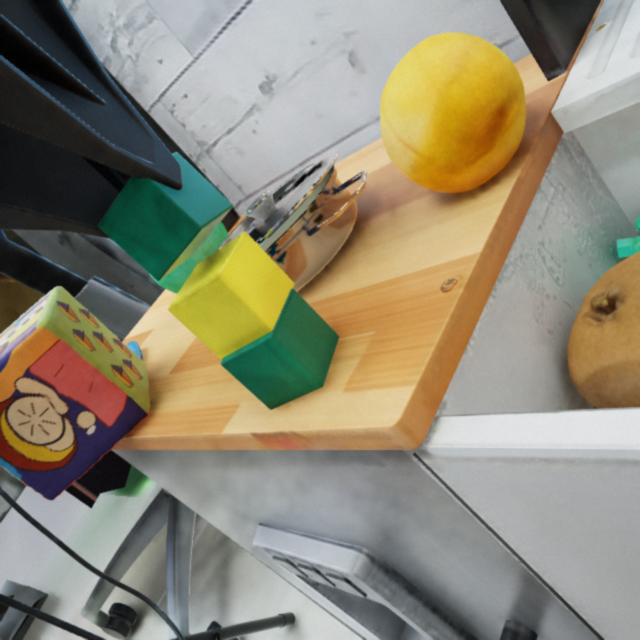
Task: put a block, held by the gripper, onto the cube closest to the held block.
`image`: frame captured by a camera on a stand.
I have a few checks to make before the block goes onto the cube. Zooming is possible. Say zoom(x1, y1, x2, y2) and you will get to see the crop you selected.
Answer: zoom(90, 140, 290, 340)
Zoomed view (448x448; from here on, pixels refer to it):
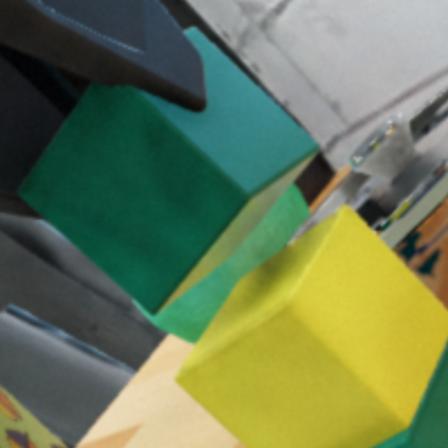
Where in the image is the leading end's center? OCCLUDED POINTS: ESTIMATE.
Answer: (239, 230)
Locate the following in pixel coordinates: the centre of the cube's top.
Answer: (259, 289)
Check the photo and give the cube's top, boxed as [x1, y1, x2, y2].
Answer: [169, 199, 346, 381]
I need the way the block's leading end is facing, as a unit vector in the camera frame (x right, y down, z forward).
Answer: [0.72, 0.68, 0.12]
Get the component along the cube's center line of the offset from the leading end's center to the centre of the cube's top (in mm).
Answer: 8.8 mm
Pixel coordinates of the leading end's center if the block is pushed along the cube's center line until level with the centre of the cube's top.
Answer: (277, 268)
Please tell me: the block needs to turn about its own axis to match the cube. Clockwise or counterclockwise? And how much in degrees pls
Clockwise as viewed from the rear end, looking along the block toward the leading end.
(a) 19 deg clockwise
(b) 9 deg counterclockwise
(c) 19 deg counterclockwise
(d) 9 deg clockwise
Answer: d
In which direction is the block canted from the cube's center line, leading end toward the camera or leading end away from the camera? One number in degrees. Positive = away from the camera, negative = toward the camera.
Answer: -15
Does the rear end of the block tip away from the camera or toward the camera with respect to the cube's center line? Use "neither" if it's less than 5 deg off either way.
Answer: away
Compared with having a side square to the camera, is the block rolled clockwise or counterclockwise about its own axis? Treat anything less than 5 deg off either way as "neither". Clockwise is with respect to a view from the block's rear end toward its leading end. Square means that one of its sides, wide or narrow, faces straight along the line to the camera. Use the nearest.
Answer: clockwise
